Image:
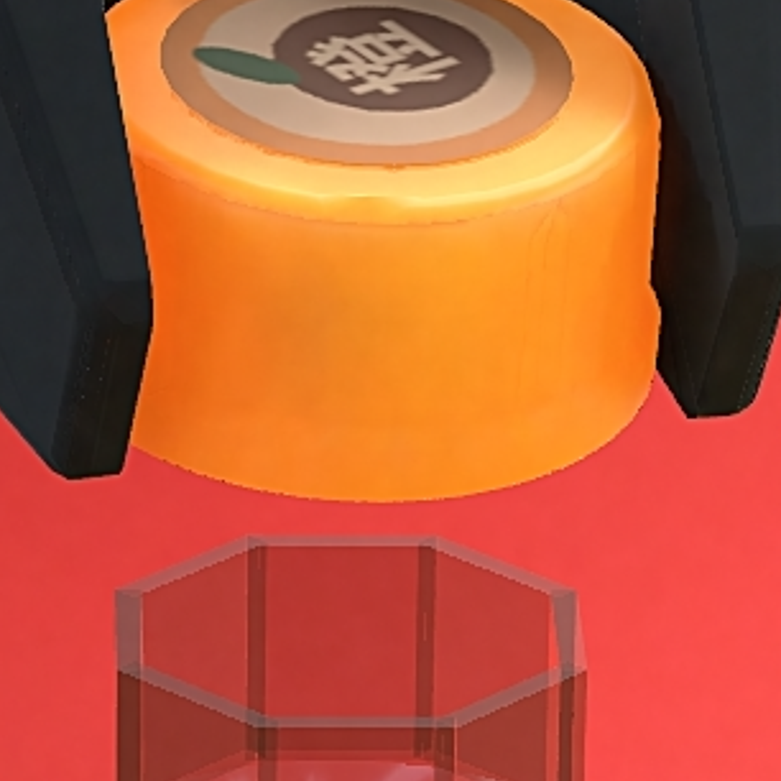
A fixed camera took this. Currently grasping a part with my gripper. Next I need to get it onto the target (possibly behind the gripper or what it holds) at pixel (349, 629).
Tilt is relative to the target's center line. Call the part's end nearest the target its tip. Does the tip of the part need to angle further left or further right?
Further right
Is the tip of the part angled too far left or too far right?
Too far left
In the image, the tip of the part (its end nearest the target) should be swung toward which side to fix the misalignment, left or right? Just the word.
right
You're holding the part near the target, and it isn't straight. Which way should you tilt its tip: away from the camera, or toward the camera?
toward
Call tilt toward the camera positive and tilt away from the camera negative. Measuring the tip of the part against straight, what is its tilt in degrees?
-7°
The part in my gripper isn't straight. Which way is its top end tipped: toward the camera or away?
Toward the camera.
